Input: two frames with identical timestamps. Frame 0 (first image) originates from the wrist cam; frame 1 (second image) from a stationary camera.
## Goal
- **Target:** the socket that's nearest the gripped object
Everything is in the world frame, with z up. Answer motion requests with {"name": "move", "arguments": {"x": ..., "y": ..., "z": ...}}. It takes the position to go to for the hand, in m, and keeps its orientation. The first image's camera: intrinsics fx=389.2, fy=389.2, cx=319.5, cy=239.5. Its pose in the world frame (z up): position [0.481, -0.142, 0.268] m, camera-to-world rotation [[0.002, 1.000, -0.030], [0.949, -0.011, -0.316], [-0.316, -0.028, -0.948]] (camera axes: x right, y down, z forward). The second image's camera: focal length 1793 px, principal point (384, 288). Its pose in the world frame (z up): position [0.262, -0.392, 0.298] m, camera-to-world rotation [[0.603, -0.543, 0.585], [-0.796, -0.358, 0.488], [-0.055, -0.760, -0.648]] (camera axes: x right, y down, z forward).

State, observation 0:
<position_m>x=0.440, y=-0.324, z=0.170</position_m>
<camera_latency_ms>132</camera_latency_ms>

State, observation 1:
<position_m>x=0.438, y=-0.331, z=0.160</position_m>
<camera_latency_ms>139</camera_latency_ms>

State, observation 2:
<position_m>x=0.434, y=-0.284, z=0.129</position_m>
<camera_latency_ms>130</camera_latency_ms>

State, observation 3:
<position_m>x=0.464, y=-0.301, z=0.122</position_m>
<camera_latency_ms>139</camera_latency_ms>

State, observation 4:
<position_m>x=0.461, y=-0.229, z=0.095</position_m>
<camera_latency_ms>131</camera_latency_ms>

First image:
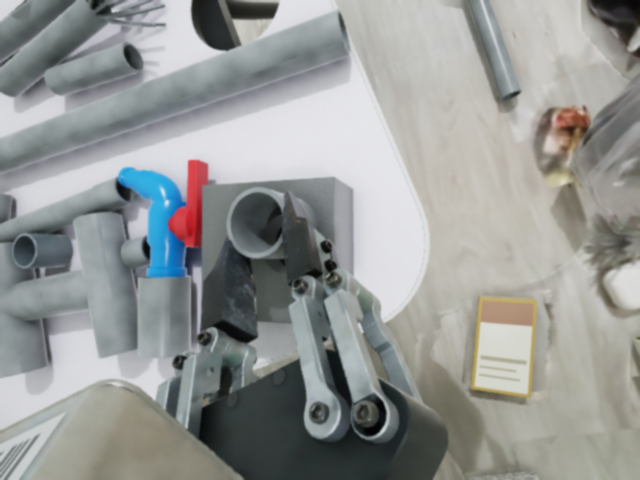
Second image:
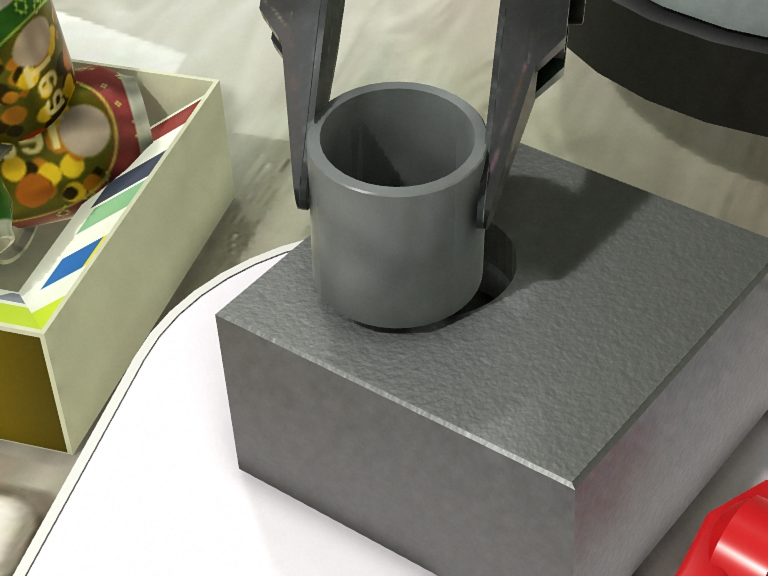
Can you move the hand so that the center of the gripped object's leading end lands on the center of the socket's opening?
{"name": "move", "arguments": {"x": 0.470, "y": -0.231, "z": 0.092}}

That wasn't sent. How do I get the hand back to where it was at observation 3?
{"name": "move", "arguments": {"x": 0.464, "y": -0.301, "z": 0.122}}
